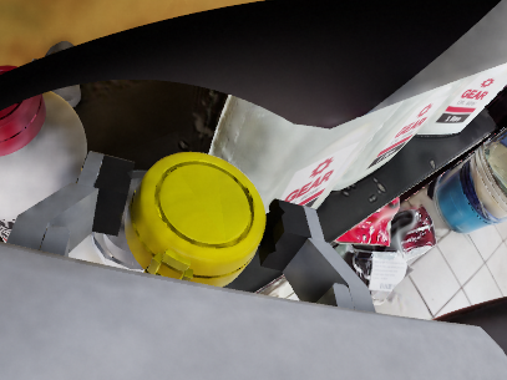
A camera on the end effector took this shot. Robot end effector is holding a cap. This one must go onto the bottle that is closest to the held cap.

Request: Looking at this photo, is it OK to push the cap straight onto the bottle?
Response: No. Tilt the cap's top 8° left and 11° toward the camera, pivoting on its leading end. Move the cap 17 mm left and 10 mm away from the camera. Then push it straight on.
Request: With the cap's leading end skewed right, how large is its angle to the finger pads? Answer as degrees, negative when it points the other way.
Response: 0
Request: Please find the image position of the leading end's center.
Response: [188, 233]
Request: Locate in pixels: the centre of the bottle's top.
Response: [141, 214]
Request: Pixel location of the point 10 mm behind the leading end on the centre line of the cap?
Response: [197, 218]
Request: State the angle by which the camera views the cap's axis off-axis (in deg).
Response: 34
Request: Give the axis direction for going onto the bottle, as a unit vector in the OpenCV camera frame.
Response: [-0.22, 0.34, 0.92]
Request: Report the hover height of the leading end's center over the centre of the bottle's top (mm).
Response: 14
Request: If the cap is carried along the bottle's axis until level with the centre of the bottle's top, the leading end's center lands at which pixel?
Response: [183, 247]
